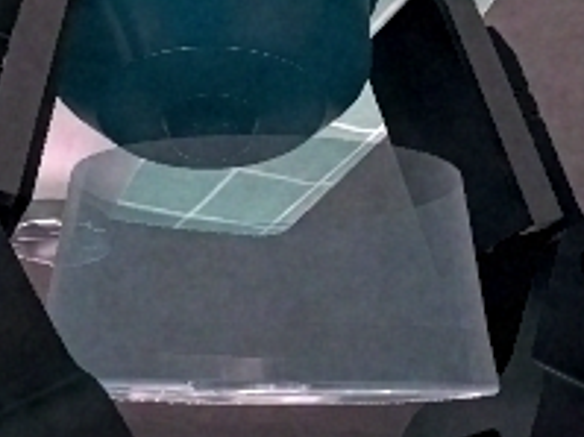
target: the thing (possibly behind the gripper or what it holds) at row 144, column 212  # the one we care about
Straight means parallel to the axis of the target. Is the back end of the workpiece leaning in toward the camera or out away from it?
away

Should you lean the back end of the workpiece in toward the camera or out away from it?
toward

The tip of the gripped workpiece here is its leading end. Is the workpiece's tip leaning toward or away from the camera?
It's leaning toward the camera.

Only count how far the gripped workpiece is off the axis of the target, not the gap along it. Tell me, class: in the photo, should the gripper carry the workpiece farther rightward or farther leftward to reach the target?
It should carry it farther leftward.

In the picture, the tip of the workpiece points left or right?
right

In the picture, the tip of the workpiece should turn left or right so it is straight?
left
